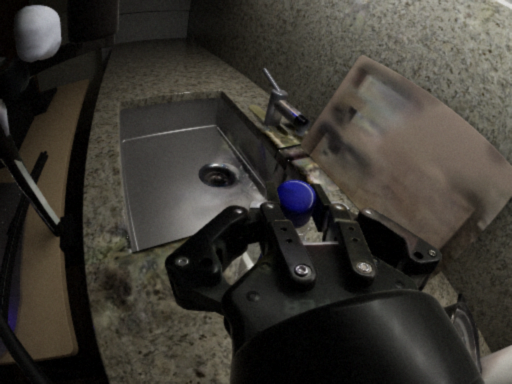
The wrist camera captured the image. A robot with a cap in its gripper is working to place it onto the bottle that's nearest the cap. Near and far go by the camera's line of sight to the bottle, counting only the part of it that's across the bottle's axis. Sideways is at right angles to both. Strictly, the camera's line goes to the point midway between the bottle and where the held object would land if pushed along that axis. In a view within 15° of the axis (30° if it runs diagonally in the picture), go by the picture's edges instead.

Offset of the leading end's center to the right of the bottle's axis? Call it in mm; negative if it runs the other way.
-7
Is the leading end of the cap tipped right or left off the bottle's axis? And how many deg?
Right, 6°
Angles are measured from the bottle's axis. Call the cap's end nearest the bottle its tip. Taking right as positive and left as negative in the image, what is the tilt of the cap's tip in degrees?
6°
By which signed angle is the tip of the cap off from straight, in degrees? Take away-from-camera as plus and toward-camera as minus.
+12°
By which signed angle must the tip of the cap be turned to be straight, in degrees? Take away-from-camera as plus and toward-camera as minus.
-12°
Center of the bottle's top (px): [295, 222]
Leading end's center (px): [292, 211]
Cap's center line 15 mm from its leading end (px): [294, 200]
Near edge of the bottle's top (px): [290, 233]
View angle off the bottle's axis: 42°
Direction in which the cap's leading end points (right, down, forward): [0.00, 0.59, 0.81]
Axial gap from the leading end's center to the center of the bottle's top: 8 mm
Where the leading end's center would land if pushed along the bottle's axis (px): [288, 217]
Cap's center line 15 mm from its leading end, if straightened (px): [298, 198]
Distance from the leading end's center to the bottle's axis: 7 mm
